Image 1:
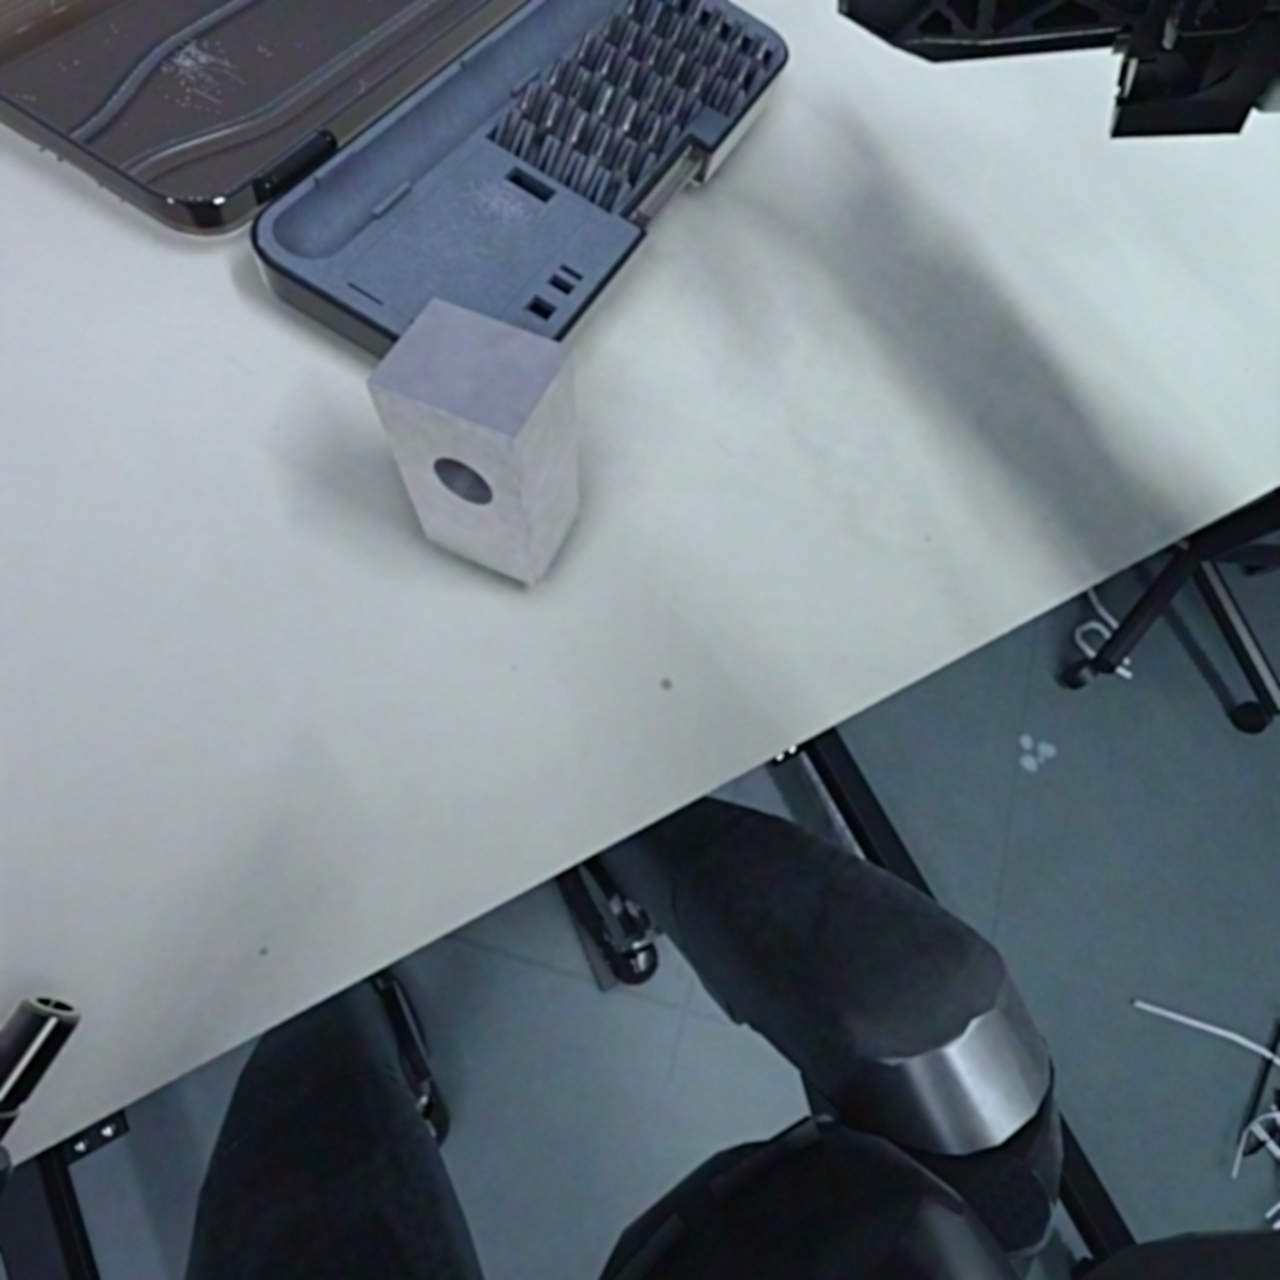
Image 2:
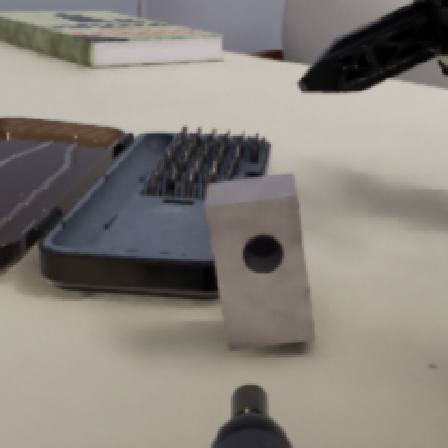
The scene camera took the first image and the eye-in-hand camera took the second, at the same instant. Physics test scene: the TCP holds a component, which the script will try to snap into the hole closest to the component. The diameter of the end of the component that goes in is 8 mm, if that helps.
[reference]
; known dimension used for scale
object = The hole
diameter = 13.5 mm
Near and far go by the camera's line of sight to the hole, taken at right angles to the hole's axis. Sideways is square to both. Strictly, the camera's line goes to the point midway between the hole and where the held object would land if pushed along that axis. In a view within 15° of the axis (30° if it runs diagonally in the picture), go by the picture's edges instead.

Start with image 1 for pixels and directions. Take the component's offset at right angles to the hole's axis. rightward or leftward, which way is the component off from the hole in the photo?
leftward
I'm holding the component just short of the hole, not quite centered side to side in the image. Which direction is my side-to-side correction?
Rightward.
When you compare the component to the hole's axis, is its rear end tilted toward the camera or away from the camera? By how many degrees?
Toward, 2°
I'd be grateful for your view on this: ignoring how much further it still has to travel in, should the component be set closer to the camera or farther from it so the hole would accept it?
farther
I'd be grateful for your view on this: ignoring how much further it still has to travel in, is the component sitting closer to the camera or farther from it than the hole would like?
closer
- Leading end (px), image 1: (55, 1004)
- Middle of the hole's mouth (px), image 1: (463, 482)
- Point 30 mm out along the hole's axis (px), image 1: (383, 601)
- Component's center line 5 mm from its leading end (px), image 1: (26, 1046)
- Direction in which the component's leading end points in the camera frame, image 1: [0.36, -0.82, 0.44]
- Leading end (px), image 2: (249, 399)
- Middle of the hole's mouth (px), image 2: (262, 254)
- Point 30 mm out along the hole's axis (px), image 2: (263, 292)
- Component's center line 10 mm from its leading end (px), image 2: (250, 425)
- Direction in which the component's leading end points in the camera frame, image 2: [-0.08, -0.25, 0.97]
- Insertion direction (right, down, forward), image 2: [-0.06, -0.28, 0.96]
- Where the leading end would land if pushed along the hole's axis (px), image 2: (252, 230)
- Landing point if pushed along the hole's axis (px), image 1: (444, 449)
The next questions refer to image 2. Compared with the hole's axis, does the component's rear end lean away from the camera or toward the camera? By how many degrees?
Toward, 2°
